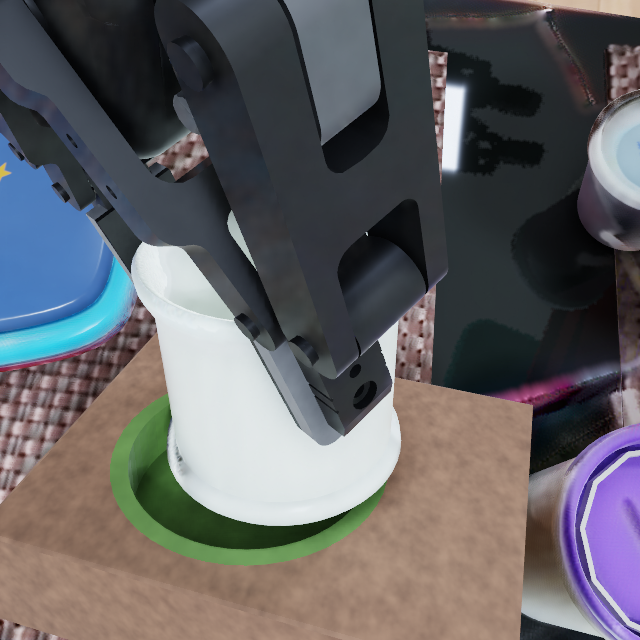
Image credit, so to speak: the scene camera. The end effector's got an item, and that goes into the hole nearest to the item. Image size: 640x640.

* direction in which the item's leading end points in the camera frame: [0.01, 0.83, 0.56]

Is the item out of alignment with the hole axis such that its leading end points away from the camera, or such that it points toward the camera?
away

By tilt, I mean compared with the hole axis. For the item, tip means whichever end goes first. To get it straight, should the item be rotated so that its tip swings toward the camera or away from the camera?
Toward the camera
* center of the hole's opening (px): (251, 453)

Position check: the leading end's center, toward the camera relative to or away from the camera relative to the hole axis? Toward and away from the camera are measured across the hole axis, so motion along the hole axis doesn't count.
away
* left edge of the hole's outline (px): (129, 455)
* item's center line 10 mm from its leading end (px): (283, 411)
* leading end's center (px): (284, 438)
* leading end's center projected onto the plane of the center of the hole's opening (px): (284, 446)
